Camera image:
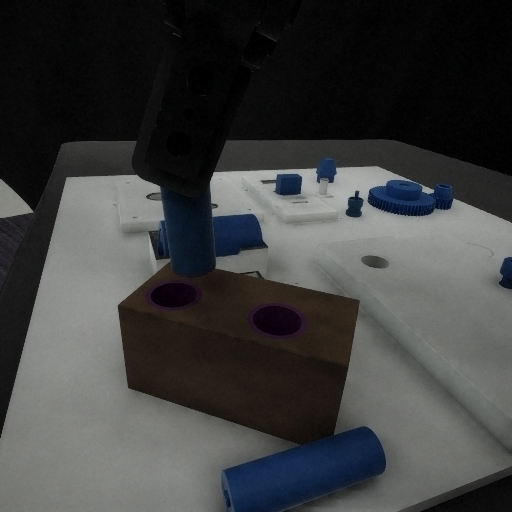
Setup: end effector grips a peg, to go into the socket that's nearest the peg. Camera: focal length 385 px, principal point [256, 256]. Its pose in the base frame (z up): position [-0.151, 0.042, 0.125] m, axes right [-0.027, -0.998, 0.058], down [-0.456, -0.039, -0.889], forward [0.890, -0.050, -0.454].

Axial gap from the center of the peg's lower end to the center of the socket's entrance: 11.7 mm
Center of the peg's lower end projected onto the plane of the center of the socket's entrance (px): [194, 294]
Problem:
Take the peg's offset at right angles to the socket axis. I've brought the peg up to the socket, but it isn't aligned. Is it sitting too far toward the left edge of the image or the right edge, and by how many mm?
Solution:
The right edge, 7.5 mm
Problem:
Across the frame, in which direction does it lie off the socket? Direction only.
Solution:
right
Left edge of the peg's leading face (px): [171, 269]
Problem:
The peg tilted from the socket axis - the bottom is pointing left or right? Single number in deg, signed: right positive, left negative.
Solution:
4.1
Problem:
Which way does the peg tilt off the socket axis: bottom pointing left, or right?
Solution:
Right
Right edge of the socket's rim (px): [197, 293]
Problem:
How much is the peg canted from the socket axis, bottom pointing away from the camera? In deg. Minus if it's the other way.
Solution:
0.1
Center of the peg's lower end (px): [194, 266]
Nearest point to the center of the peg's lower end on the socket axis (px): [172, 266]
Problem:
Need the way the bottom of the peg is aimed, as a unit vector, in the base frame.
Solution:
[0.01, -0.07, -1.00]
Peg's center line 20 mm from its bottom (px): [188, 215]
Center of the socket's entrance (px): [174, 294]
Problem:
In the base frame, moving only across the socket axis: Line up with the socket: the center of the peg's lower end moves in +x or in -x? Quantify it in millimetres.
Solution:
-x, 0.5 mm
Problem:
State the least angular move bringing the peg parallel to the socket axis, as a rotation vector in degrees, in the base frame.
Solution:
[4, 1, 0]
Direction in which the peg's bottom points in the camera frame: [0.01, 0.88, 0.47]
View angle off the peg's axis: 61.0°
